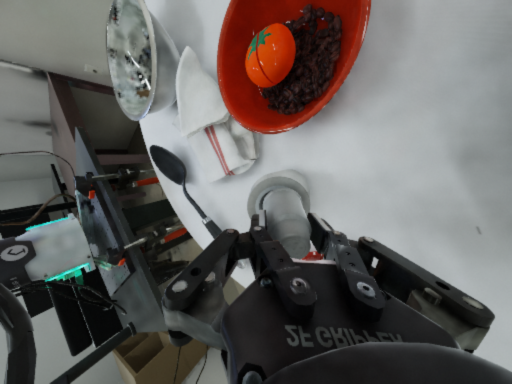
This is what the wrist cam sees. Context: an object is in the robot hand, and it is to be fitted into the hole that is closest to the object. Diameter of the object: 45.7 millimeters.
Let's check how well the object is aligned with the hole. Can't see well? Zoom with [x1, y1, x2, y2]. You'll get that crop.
[230, 160, 340, 270]
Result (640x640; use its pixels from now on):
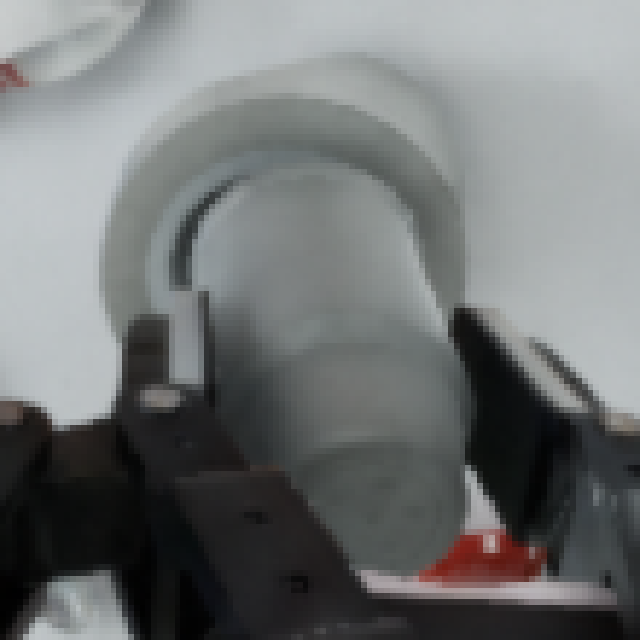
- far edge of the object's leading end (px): [323, 354]

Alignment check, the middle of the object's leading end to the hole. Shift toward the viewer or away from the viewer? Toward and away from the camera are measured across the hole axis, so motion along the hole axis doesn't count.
away

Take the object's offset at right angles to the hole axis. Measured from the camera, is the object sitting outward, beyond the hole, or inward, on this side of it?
Inward
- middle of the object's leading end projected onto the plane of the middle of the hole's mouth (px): [302, 256]
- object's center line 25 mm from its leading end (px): [320, 329]
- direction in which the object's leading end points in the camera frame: [0.03, -0.41, 0.91]
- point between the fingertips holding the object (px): [322, 346]

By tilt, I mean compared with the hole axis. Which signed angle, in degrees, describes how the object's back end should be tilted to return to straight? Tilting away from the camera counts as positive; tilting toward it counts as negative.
-6°

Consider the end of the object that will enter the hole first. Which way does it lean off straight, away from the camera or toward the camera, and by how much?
Toward the camera, 6°
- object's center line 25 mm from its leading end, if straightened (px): [317, 315]
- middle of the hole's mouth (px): [280, 276]
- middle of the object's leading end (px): [304, 261]
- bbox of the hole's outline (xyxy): [168, 170, 394, 375]
